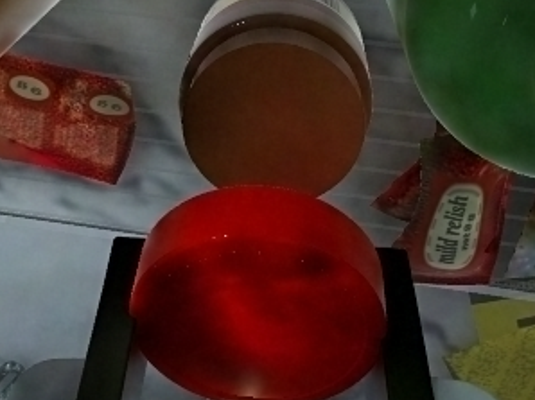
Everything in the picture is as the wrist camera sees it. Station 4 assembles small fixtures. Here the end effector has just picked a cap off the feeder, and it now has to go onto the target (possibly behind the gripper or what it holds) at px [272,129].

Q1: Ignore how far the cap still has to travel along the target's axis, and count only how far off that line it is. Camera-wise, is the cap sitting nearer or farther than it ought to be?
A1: farther
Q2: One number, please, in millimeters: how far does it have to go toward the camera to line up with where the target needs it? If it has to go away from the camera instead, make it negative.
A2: +14.1 mm
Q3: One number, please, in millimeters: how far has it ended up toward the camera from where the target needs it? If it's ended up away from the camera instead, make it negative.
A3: -14.1 mm
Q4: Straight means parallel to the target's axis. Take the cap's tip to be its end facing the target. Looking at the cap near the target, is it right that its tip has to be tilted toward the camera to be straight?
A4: No
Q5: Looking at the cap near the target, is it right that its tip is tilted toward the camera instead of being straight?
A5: Yes
